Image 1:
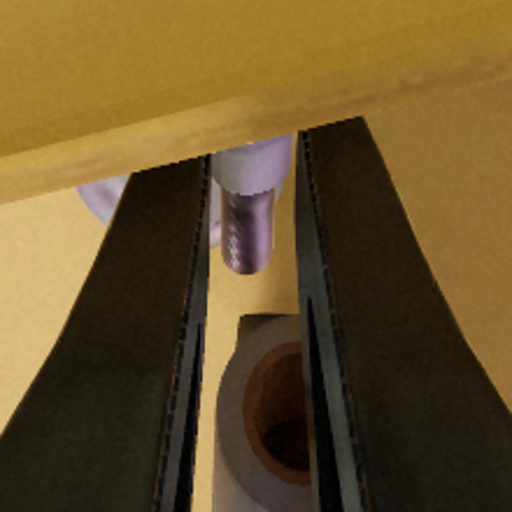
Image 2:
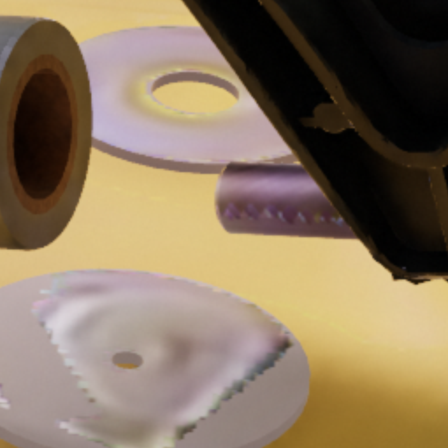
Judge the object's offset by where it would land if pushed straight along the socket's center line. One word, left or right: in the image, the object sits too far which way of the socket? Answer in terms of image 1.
left
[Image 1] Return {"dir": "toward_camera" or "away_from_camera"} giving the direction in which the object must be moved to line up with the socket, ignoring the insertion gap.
{"dir": "toward_camera"}
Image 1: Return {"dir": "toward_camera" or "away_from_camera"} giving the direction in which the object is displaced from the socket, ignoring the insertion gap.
{"dir": "away_from_camera"}
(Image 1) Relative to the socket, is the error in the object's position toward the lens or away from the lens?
Away from the lens
